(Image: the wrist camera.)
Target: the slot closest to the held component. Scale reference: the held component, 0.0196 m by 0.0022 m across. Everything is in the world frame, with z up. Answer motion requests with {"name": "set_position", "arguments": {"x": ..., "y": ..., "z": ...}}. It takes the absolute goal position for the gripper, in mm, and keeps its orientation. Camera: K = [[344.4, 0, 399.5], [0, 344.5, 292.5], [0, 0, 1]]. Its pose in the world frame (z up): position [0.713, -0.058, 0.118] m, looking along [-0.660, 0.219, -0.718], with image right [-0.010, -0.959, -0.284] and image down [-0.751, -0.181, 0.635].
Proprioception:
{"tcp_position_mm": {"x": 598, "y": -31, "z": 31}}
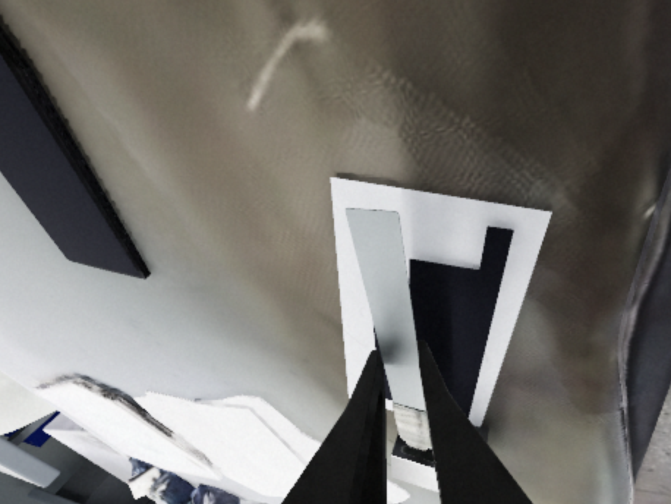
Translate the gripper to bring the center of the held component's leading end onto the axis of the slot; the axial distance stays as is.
{"name": "set_position", "arguments": {"x": 598, "y": -33, "z": 31}}

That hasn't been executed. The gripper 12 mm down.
{"name": "set_position", "arguments": {"x": 598, "y": -31, "z": 19}}
